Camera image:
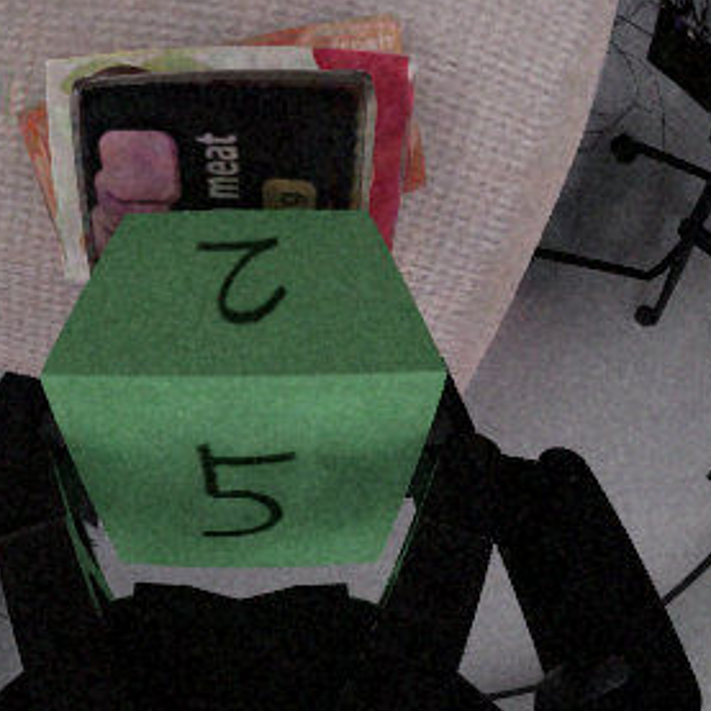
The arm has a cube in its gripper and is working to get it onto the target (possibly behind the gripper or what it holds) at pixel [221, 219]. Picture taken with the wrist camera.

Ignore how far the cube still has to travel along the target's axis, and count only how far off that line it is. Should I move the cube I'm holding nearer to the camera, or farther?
I should move it nearer.

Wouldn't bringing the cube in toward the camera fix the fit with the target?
Yes

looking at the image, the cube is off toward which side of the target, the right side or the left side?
the right side

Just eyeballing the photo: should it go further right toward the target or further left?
It should go further left.

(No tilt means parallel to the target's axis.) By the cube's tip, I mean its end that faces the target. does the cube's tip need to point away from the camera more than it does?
yes

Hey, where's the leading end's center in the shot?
[248, 311]

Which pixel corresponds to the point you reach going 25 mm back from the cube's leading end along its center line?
[247, 362]

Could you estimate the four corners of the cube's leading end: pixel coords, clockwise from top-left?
[125, 213], [368, 209], [346, 389], [155, 391]

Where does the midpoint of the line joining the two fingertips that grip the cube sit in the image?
[247, 356]

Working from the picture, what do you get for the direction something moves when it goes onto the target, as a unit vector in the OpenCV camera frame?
[0.01, -0.51, 0.86]

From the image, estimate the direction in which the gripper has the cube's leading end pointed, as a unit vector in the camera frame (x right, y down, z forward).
[0.00, -0.58, 0.82]

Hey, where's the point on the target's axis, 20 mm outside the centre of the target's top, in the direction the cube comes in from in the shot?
[215, 242]

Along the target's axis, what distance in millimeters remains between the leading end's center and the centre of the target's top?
6.3 mm

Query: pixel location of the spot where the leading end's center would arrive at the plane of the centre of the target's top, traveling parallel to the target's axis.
[248, 301]
